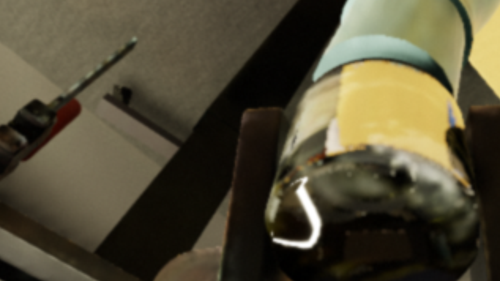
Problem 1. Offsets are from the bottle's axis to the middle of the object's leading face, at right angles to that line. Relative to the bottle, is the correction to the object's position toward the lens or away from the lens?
Toward the lens
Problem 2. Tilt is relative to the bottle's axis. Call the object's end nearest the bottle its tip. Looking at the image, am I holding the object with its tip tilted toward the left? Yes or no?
Yes
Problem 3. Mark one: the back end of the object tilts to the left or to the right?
right
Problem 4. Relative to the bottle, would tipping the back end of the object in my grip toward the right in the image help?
No
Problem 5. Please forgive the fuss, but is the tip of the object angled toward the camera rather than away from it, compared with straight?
No
